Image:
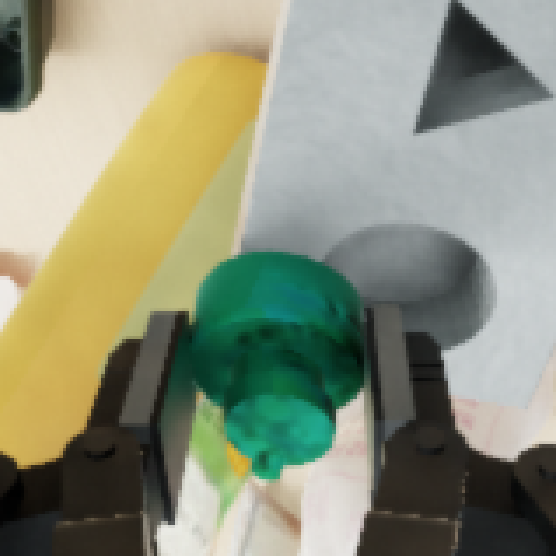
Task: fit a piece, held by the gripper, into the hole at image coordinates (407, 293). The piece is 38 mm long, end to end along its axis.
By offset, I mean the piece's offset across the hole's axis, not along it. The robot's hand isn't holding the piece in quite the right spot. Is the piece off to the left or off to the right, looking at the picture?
It's off to the left.
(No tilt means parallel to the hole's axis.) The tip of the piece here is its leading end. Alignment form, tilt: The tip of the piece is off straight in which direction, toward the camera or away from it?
The tip is off straight by 3° toward the camera.
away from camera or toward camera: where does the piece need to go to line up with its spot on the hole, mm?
away from camera, 3.5 mm
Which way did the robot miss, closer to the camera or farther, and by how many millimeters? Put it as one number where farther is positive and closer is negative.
-3.5 mm
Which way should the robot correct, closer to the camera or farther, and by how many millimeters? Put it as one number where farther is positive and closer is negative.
+3.5 mm
